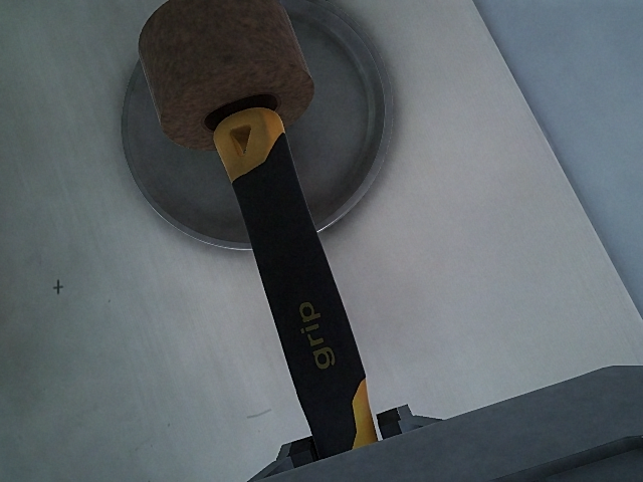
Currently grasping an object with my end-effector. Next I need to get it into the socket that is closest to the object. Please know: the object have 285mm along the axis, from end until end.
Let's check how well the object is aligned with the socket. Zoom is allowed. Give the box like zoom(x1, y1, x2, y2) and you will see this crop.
zoom(40, 40, 440, 440)
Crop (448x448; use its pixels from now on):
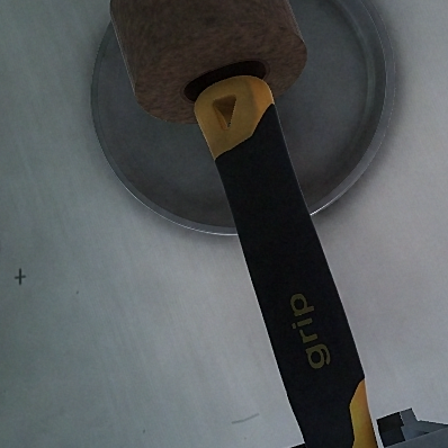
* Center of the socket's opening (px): [225, 82]
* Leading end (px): [228, 88]
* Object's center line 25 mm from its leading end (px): [243, 134]
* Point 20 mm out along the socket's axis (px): [238, 119]
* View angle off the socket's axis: 62°
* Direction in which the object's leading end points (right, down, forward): [-0.31, -0.92, 0.25]
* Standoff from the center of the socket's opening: 0.006 m
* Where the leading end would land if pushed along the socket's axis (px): [224, 77]

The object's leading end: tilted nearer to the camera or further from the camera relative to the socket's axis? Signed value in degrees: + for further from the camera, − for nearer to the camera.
7

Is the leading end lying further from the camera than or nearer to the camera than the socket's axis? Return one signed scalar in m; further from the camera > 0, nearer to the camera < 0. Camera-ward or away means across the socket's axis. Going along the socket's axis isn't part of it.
-0.005

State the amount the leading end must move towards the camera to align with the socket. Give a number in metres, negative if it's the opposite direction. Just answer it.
-0.005
